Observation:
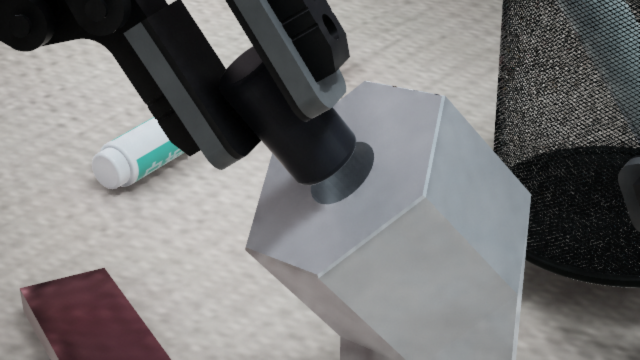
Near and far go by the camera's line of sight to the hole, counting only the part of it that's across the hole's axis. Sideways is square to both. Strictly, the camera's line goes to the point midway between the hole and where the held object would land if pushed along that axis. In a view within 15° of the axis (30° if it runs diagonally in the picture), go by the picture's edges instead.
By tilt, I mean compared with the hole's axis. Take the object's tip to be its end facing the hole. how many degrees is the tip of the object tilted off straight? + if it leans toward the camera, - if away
+9°
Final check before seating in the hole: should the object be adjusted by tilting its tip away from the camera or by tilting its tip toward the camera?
It should be adjusted by tilting its tip 9° away from the camera.
